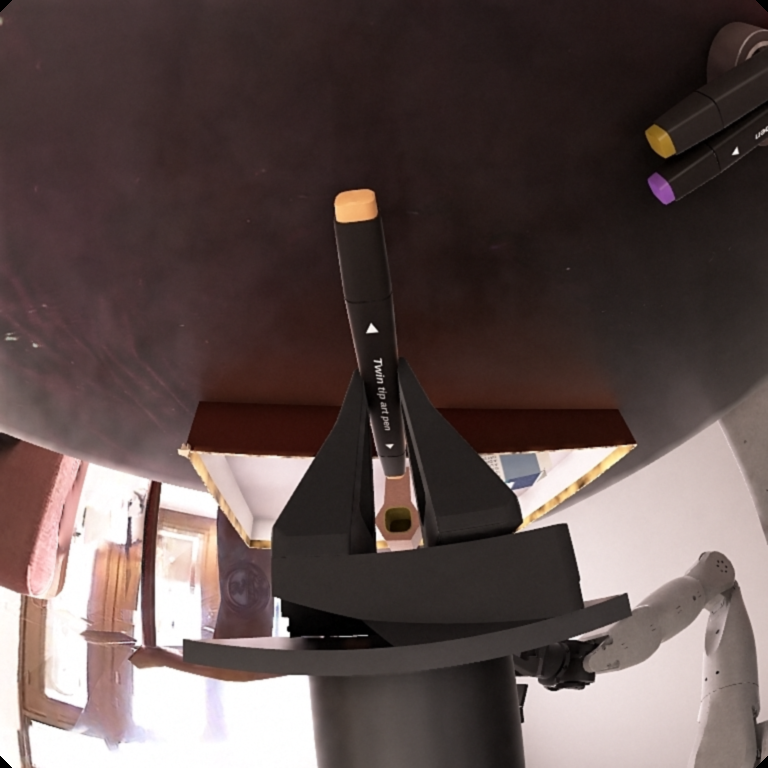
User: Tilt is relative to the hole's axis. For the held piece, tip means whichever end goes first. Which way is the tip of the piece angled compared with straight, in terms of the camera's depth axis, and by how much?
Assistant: Toward the camera, 3°

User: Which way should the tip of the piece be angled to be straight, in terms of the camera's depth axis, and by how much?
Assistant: Away from the camera, 3°

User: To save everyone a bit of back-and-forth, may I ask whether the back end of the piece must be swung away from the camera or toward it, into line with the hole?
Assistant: Toward

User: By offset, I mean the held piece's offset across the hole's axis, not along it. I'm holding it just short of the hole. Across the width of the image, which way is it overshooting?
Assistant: To the right.

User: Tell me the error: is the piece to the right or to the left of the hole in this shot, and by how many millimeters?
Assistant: To the right, 6.9 millimeters

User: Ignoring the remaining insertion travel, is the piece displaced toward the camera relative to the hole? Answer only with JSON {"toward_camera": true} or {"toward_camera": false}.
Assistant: {"toward_camera": false}

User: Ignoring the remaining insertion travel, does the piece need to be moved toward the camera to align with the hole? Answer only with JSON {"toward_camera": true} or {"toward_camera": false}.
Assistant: {"toward_camera": true}

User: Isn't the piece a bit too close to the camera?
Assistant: No

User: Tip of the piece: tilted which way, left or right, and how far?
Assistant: 3° to the left

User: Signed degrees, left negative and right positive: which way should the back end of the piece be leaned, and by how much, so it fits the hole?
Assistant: -3°
